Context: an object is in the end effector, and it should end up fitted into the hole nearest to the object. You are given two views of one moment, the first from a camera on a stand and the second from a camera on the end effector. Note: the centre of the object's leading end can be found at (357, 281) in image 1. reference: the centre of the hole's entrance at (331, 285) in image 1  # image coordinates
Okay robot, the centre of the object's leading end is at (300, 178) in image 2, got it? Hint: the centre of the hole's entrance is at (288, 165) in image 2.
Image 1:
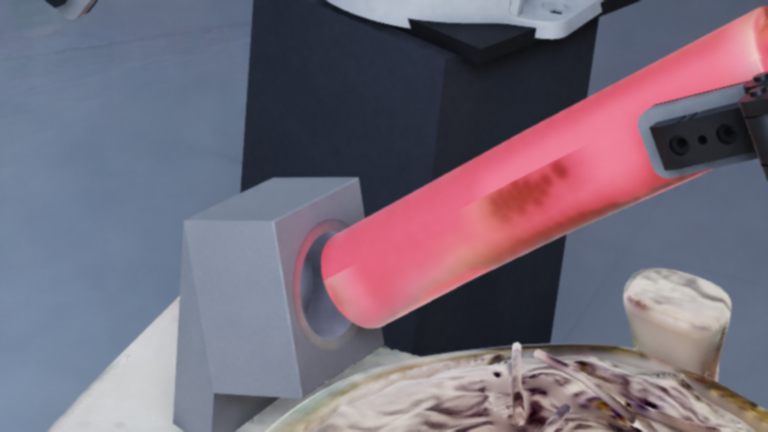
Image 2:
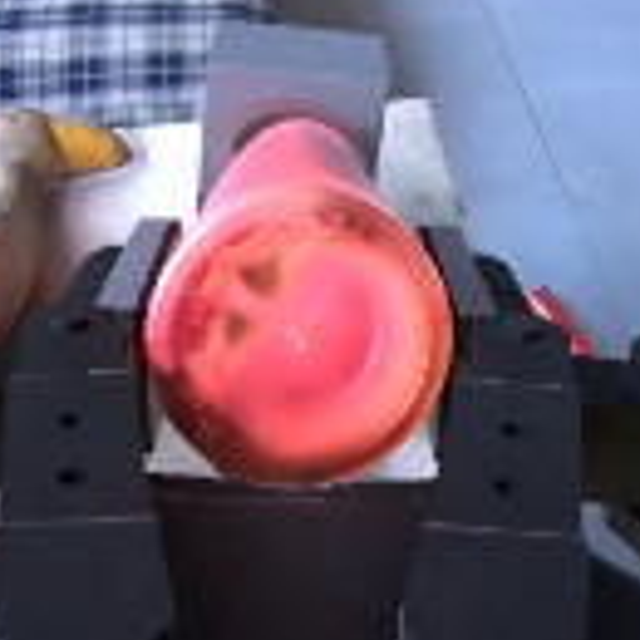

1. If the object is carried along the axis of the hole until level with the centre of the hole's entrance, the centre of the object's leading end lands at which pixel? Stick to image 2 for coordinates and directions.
(300, 165)

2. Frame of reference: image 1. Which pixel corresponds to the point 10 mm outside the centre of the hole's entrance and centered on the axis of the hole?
(355, 286)

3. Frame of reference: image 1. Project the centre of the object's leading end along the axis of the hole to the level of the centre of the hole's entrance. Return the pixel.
(337, 281)

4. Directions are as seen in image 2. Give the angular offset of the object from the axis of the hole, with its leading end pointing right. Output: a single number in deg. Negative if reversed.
0

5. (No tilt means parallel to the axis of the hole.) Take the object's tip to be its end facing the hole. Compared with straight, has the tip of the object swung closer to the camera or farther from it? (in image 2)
farther

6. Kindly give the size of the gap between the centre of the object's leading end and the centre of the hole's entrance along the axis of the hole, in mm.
9

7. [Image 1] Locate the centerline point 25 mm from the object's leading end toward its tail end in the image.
(407, 255)

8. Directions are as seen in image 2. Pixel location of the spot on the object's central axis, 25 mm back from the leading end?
(300, 187)

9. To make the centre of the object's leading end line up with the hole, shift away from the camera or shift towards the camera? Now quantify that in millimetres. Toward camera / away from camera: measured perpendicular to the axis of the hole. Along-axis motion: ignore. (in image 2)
0 mm

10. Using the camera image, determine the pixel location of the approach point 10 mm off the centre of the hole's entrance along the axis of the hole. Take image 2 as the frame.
(287, 181)
